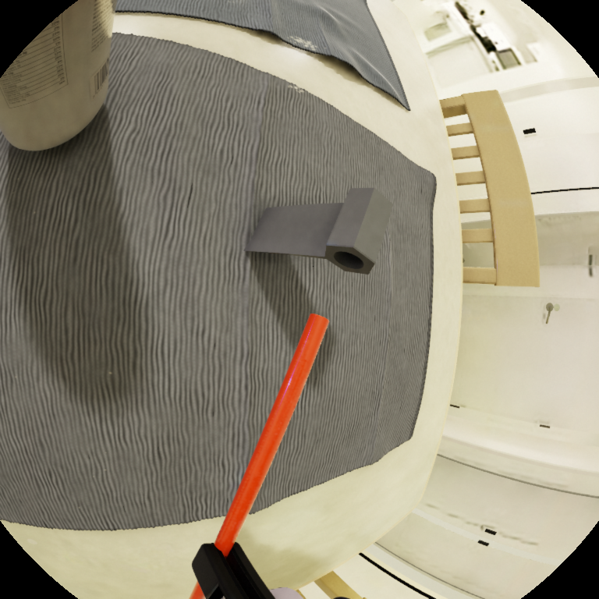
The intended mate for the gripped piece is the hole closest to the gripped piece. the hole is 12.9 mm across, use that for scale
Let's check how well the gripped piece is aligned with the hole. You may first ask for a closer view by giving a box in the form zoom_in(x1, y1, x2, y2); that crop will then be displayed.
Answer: zoom_in(160, 200, 400, 440)
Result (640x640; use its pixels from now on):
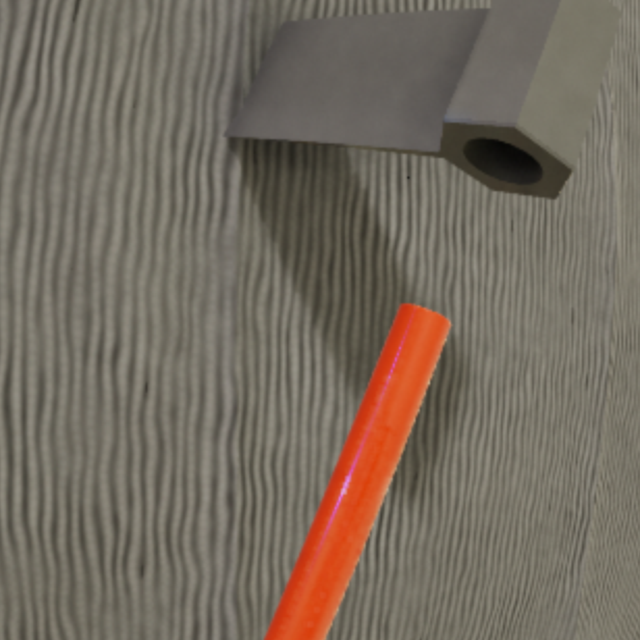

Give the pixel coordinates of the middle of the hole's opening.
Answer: (502, 162)

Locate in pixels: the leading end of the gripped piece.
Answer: (425, 314)

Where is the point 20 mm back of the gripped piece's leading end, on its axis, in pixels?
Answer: (370, 454)

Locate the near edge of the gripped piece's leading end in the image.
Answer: (427, 308)

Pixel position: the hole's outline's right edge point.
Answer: (542, 177)

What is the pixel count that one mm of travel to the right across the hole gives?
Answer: 6.6

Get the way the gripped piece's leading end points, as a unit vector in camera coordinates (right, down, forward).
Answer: [0.37, -0.90, 0.25]

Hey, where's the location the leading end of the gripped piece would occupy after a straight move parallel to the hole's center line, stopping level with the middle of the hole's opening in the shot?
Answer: (492, 146)

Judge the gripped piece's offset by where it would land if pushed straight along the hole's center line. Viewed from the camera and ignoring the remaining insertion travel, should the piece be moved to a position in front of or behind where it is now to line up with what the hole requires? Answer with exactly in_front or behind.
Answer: behind

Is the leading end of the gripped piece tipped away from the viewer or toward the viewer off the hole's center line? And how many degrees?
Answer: 0°

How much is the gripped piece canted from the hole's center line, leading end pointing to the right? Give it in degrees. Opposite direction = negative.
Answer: -1
